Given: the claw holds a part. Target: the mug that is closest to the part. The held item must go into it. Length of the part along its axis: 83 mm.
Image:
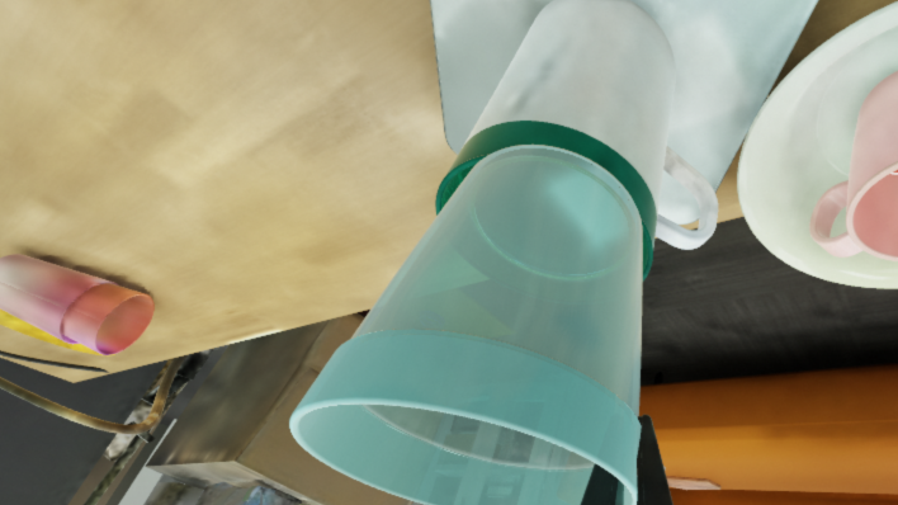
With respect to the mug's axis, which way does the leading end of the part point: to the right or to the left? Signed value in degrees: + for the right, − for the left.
0
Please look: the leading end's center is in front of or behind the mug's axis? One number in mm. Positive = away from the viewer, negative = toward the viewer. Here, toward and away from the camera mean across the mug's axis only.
-18
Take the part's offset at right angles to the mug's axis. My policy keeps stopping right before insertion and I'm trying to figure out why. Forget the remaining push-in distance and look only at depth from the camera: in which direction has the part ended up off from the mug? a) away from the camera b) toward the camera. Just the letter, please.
b
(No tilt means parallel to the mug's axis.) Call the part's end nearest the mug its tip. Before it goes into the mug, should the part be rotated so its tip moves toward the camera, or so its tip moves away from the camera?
It should be rotated so its tip moves toward the camera.
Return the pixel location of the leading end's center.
[554, 219]
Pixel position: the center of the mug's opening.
[544, 243]
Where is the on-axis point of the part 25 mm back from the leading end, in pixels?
[534, 280]
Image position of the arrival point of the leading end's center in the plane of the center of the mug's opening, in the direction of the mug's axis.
[557, 211]
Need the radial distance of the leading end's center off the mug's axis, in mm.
18
